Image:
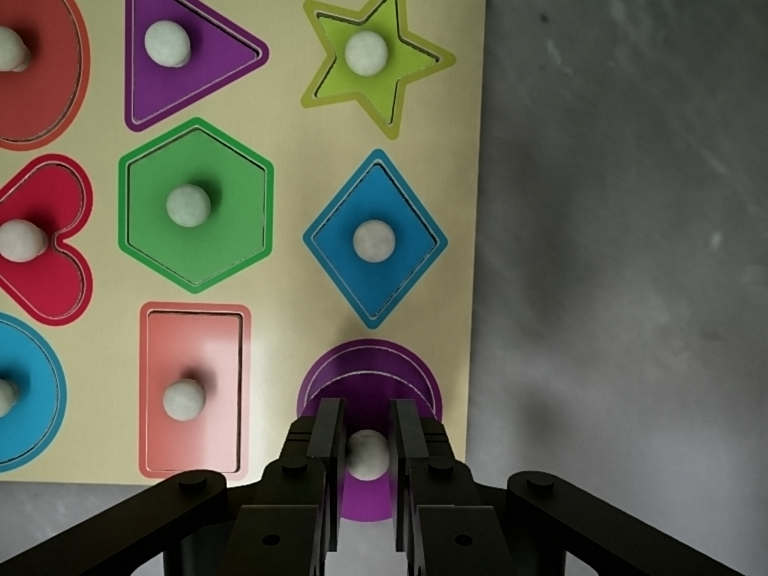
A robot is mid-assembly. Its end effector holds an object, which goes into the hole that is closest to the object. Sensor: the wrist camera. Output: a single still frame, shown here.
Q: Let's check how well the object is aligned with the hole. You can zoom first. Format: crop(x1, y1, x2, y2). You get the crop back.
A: crop(240, 290, 490, 540)
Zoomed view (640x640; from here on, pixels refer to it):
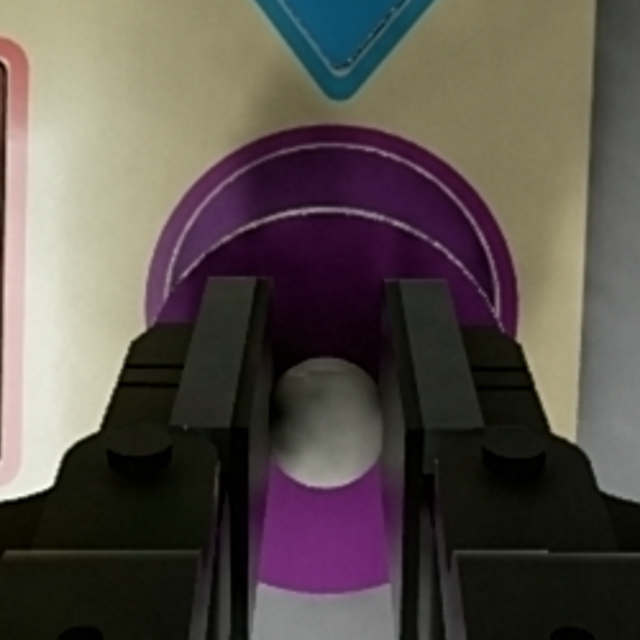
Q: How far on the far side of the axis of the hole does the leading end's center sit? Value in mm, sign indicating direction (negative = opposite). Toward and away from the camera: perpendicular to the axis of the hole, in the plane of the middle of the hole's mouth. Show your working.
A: Leading end at [326, 395], hole at [332, 309]
Gap along the axis ≈ 26.5 mm
Pushed straight in, it lands at [331, 326]
Its miss has a component of 16.4 px to the far side
Scale that way ≈ 7.5 px/mm
Offset = 16.4 / 7.5 = 2.2 mm
Final answer: 2.2
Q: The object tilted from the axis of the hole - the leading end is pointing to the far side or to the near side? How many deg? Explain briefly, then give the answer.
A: If it were straight, the object would be seen about 19° from end-on
It's seen about 14° from end-on
Its rear end leans 19 - 14 = 5° to the near side, so its leading end points to the far side
Final answer: Far side, 5 deg
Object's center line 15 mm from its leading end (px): [325, 433]
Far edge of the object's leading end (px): [315, 583]
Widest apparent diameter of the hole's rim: 331 px
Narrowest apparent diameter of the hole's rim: 320 px
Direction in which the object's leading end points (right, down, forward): [-0.02, 0.02, 1.00]
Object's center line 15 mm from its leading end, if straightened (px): [323, 445]
